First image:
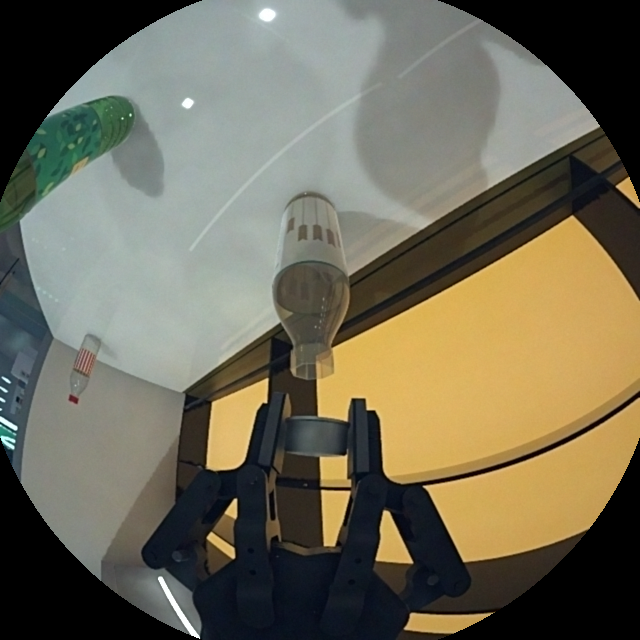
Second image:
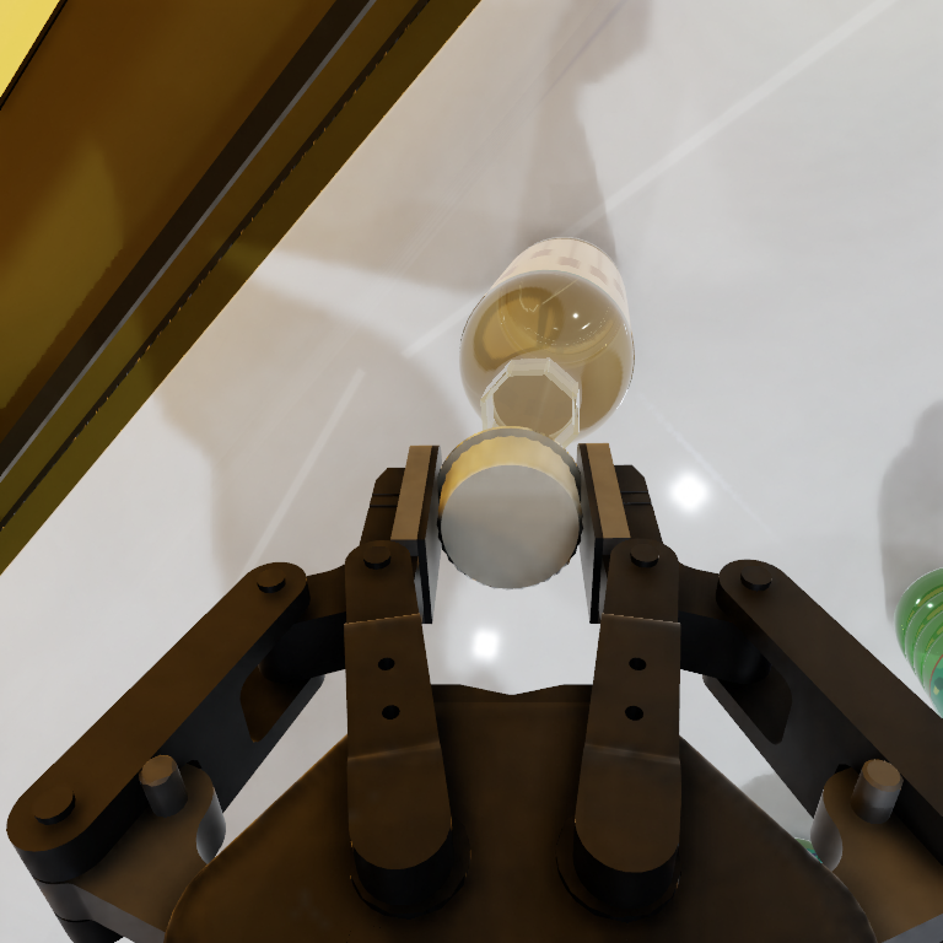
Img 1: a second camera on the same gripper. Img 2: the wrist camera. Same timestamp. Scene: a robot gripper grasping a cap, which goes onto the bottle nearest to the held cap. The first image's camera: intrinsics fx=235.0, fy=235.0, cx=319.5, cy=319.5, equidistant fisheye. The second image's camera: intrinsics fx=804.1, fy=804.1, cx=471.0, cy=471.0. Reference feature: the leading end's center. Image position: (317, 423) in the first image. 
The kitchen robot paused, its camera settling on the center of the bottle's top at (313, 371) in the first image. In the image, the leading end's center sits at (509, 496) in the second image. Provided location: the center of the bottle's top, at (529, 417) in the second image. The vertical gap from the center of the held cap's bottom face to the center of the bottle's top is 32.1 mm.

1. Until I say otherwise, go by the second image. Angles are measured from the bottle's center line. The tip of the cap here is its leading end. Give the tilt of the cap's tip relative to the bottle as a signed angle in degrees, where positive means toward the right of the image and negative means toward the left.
-7°

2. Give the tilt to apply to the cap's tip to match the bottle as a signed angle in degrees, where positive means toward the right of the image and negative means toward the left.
+7°

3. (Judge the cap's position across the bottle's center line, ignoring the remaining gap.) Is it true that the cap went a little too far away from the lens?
Yes

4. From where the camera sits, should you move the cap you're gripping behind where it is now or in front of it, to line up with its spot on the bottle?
In front
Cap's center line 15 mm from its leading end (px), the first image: (315, 452)
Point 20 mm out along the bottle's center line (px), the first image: (314, 404)
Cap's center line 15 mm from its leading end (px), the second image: (509, 526)
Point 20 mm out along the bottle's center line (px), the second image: (521, 443)
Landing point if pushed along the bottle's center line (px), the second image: (522, 447)
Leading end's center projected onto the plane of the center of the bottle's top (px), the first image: (315, 365)

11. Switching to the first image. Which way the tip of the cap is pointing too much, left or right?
It points too much to the right.

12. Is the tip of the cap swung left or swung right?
It's swung right.
